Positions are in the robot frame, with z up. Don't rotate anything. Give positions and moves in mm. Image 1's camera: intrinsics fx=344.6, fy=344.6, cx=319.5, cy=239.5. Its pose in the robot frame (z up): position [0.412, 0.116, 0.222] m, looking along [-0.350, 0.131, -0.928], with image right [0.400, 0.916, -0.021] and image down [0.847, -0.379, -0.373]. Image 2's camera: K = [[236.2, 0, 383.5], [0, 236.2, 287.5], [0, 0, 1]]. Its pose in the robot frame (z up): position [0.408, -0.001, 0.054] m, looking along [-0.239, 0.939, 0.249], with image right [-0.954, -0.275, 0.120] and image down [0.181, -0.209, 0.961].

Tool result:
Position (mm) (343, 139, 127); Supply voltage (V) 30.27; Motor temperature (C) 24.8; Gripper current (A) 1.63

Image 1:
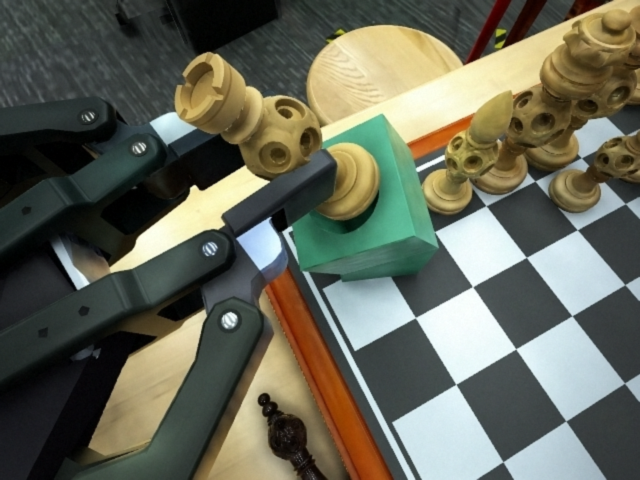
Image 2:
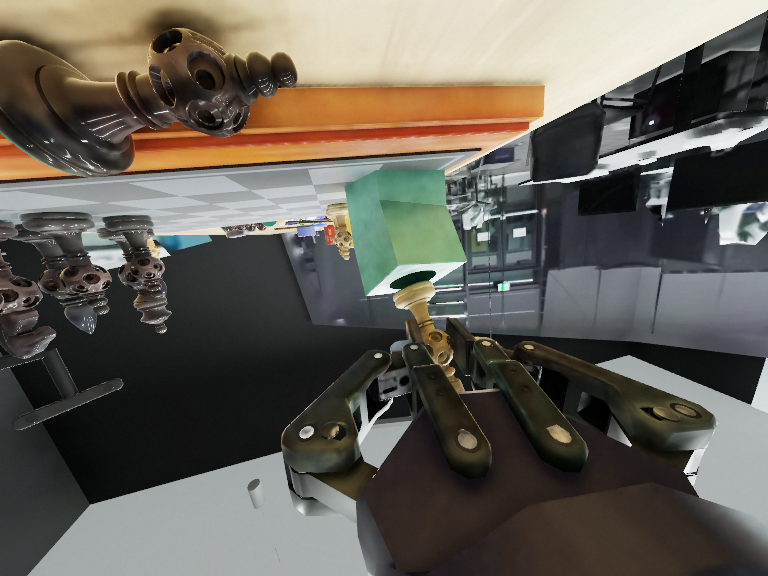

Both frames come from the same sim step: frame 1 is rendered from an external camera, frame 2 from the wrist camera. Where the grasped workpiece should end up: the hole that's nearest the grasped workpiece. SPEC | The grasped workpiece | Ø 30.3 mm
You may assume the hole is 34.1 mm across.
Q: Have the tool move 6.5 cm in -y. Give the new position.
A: (343, 74, 127)
